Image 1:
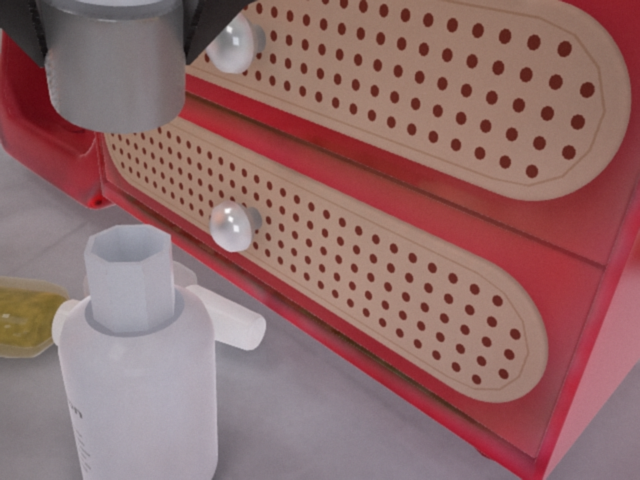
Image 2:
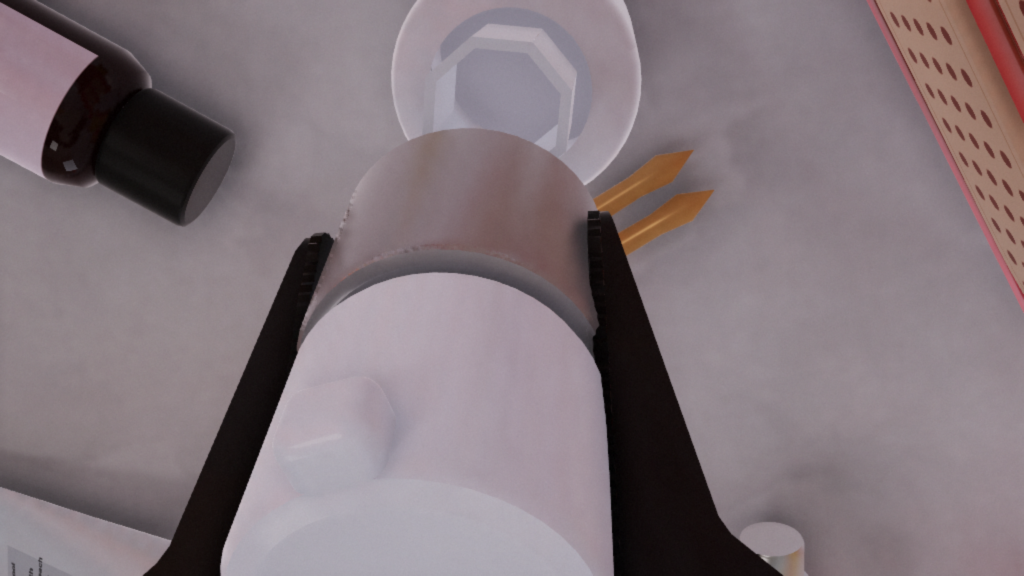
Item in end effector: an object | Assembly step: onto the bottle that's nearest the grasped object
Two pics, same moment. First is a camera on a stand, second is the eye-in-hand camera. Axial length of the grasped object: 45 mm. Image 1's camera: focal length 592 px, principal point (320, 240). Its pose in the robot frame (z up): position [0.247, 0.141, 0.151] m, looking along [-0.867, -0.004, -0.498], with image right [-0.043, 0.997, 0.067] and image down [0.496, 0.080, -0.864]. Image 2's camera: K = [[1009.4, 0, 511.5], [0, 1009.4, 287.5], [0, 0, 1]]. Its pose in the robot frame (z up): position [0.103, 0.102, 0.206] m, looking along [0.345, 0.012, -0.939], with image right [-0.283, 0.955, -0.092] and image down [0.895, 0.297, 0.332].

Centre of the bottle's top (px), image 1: (128, 243)
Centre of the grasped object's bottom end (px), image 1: (120, 100)
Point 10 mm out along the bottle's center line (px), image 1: (124, 205)
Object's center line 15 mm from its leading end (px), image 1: (114, 27)
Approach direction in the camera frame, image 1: [-0.07, 0.86, 0.50]
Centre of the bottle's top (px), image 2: (496, 114)
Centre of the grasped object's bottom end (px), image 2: (474, 242)
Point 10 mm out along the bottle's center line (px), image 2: (487, 128)
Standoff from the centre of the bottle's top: 36.2 mm
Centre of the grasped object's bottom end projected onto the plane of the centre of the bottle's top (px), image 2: (509, 161)
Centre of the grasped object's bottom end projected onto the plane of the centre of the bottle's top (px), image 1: (136, 257)

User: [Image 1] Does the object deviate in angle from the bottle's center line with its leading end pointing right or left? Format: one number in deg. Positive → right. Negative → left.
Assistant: -1

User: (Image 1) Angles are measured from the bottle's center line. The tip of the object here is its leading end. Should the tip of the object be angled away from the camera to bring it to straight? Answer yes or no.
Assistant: no

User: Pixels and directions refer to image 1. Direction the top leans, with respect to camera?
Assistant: Toward the camera.

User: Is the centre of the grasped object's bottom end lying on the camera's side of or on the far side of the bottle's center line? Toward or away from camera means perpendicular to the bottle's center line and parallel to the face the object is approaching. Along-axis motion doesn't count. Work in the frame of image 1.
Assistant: Camera's side

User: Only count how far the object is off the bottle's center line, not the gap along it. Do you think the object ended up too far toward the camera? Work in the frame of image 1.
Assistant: Yes

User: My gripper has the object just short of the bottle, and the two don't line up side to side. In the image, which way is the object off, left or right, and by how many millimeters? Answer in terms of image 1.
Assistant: Right, 1.3 mm
